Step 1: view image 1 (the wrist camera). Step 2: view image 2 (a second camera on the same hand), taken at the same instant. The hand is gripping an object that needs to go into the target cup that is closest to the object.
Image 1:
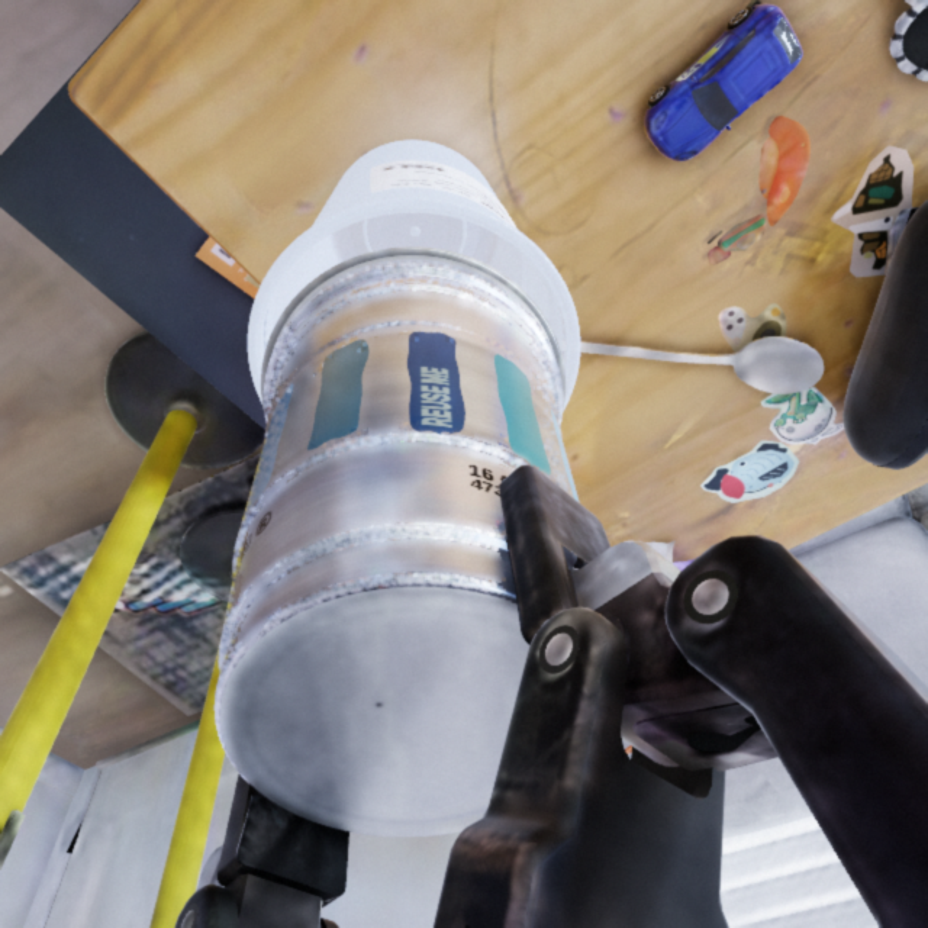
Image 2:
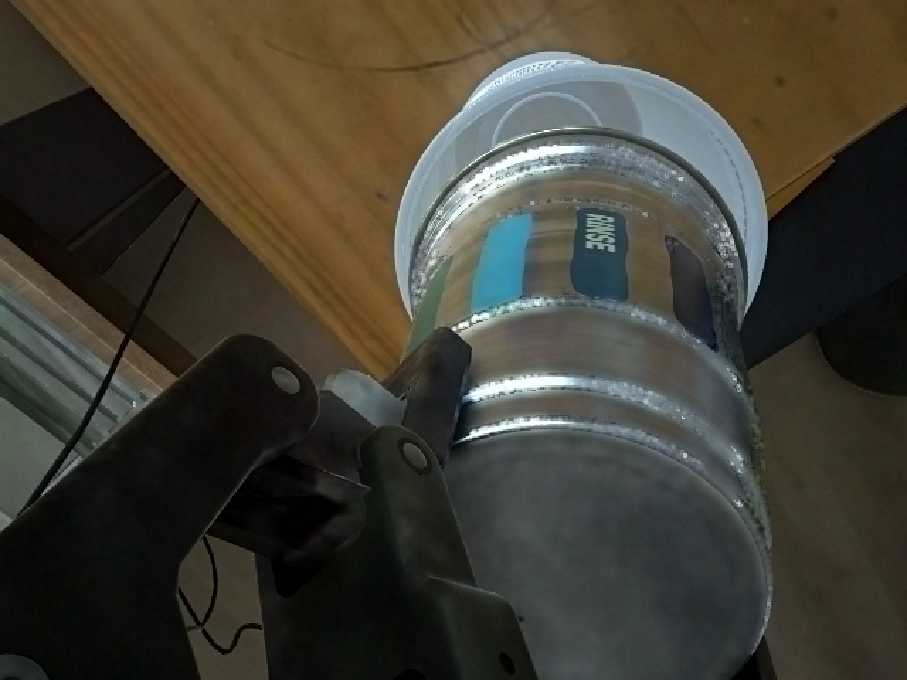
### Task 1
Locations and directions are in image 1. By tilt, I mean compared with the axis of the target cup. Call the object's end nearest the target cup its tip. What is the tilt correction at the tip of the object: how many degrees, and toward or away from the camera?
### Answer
6.4° toward the camera

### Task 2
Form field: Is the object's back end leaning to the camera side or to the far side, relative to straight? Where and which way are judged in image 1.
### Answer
The back end leans 6.4° to the camera side.

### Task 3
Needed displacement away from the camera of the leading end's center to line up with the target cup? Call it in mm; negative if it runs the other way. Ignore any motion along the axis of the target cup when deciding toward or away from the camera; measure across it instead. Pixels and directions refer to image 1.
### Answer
4.4

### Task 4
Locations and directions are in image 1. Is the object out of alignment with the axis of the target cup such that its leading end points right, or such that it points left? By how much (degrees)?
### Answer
0.4 degrees right

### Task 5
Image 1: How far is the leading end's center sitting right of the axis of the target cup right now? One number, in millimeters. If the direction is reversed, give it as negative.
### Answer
-0.5

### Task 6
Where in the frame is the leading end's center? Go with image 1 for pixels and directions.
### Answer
(415, 398)

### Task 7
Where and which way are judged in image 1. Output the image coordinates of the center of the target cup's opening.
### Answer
(416, 367)

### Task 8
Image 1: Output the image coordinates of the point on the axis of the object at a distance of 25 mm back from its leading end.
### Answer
(415, 437)

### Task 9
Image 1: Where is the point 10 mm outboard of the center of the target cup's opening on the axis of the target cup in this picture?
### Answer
(417, 382)

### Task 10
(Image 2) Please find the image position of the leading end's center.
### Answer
(573, 292)

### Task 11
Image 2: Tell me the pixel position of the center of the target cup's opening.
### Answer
(579, 257)

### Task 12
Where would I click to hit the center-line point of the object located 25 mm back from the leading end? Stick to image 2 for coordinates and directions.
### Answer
(571, 330)

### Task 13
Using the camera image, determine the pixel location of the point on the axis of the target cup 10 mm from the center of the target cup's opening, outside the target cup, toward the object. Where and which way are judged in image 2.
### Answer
(582, 269)

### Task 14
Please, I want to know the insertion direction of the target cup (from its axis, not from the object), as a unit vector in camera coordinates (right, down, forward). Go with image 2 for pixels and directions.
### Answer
[0.03, -0.44, 0.90]

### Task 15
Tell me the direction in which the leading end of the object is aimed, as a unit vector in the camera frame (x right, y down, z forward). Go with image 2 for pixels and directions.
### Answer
[0.14, -0.45, 0.88]

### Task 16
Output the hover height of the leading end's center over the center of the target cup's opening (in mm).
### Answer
26.9

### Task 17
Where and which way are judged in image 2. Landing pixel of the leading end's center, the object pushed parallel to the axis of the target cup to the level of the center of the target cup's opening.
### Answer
(565, 258)

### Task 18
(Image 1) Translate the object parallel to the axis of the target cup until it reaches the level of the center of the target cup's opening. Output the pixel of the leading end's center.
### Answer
(415, 356)
